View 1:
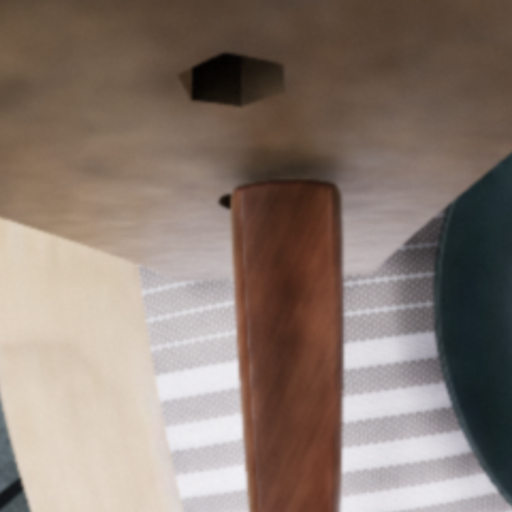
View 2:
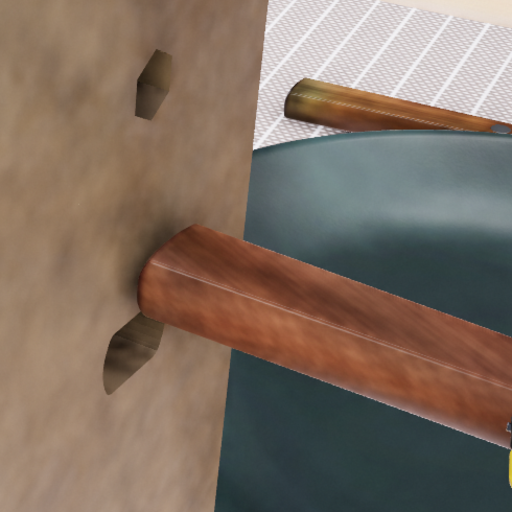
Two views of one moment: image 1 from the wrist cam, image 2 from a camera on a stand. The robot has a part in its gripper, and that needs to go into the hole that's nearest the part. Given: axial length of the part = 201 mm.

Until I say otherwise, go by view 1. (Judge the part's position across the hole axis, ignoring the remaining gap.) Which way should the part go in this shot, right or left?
It should go left.
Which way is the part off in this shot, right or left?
It's off to the right.
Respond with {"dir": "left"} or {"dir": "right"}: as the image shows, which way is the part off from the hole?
{"dir": "right"}
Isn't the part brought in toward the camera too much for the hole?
Yes
